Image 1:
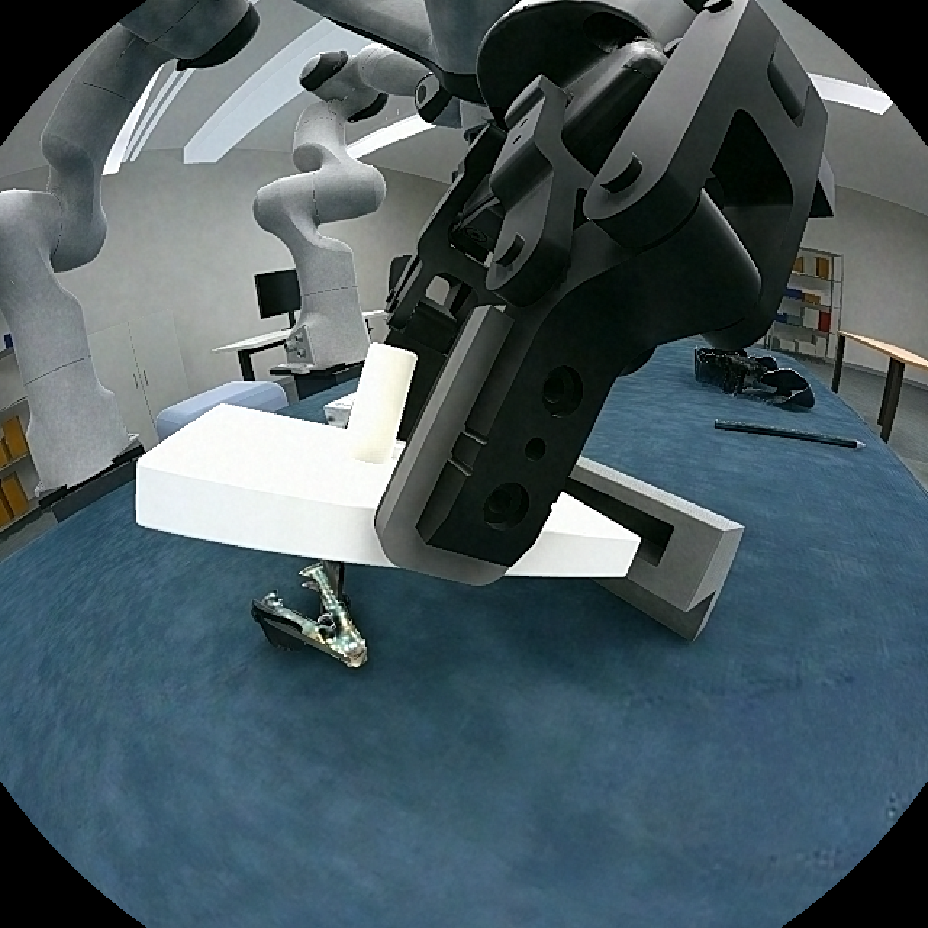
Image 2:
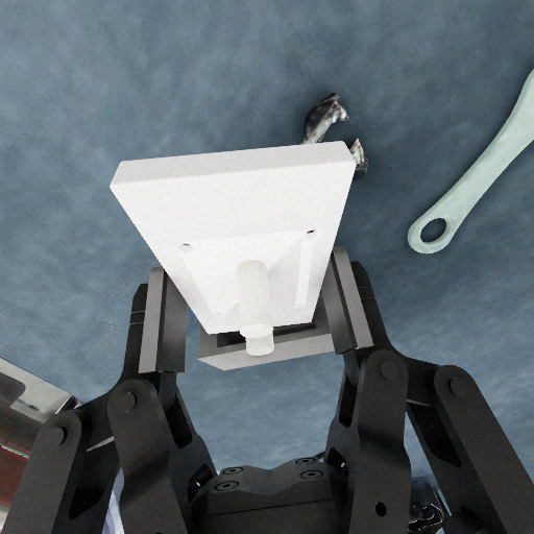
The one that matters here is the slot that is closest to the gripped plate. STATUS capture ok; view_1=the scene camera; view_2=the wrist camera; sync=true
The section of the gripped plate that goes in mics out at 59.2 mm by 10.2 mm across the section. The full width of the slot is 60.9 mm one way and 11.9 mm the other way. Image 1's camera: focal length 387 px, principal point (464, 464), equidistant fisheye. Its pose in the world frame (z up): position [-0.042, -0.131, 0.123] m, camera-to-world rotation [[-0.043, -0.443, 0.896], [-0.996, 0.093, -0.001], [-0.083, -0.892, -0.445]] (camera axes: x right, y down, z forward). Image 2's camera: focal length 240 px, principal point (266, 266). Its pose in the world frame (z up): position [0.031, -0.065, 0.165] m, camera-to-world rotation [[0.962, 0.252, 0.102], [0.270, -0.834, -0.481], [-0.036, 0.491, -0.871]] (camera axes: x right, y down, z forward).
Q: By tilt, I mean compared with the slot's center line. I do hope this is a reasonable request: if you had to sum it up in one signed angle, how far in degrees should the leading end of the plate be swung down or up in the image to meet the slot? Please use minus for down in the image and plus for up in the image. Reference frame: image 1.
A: +4.5°
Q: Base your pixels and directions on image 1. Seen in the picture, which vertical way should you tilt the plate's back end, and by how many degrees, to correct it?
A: Down, 4.5°
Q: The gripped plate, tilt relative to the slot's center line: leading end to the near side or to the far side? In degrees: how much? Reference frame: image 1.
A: near side, 13.6°
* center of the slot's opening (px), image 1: (581, 503)
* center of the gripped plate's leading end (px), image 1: (564, 512)
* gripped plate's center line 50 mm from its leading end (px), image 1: (398, 485)
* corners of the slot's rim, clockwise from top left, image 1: (520, 454), (674, 526), (657, 567), (509, 485)
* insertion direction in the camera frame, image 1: [0.76, 0.11, 0.63]
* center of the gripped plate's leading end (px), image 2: (259, 320)
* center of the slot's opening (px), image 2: (263, 328)
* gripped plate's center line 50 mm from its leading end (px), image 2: (251, 271)
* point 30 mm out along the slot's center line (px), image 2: (246, 309)
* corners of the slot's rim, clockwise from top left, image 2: (217, 329), (312, 309), (316, 328), (217, 347)
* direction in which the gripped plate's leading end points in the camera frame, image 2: [0.04, 0.58, 0.81]
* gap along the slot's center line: 7 mm
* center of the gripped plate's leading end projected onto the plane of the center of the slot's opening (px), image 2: (263, 324)
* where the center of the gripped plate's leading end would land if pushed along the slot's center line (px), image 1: (578, 512)
